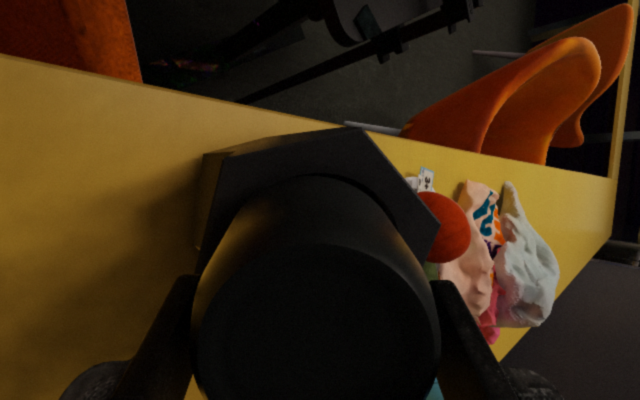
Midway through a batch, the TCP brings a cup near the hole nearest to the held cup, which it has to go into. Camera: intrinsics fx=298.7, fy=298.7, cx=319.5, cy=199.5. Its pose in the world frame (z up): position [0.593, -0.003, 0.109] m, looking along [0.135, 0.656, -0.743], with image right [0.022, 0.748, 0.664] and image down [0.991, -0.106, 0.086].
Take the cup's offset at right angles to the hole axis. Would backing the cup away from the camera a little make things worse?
No
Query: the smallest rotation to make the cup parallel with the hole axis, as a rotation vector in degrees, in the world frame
[-4, 7, 5]
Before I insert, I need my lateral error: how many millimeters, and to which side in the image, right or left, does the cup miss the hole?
3.9 mm, left
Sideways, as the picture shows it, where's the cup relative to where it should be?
Too far left
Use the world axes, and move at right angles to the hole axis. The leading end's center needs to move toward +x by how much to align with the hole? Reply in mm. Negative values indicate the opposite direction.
0.2
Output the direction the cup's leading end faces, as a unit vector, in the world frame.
[0.03, 0.64, -0.77]
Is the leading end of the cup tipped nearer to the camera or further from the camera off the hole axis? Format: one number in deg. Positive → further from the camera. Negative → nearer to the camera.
9.2
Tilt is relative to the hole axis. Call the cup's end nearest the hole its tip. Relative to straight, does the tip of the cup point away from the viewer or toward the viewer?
away
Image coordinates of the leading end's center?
[312, 262]
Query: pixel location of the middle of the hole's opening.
[319, 253]
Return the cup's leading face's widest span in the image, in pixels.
176 px
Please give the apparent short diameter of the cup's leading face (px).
166 px
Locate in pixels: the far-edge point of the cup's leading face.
[328, 343]
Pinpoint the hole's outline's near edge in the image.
[302, 172]
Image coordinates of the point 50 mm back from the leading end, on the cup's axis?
[313, 315]
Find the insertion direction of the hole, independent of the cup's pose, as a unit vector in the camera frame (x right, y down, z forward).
[-0.10, -0.25, 0.96]
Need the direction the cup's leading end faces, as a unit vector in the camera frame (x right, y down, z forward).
[-0.03, -0.11, 0.99]
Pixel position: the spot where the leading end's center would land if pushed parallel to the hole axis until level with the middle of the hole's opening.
[311, 253]
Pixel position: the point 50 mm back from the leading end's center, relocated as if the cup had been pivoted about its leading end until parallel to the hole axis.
[325, 337]
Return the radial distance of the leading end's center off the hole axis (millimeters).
4.0 mm
